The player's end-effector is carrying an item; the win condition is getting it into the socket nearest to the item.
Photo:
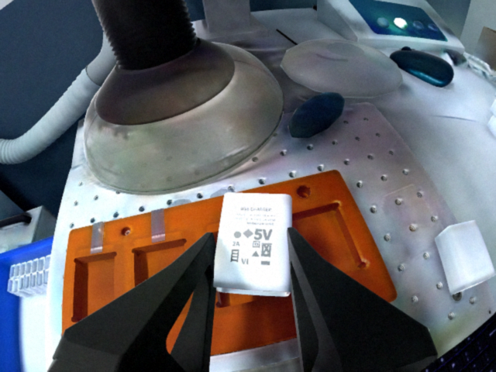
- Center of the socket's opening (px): x=241, y=262
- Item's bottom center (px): x=256, y=251
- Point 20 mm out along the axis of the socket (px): x=237, y=249
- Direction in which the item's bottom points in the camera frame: [0.09, 0.49, 0.86]
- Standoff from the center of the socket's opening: 14.5 mm
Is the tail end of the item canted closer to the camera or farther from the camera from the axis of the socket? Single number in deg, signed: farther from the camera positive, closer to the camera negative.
-6
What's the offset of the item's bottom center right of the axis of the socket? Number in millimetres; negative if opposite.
9.3
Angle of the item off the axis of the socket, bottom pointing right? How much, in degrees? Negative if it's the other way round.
2
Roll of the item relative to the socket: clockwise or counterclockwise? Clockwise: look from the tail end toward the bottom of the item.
Clockwise
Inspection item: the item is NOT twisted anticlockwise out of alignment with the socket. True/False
True
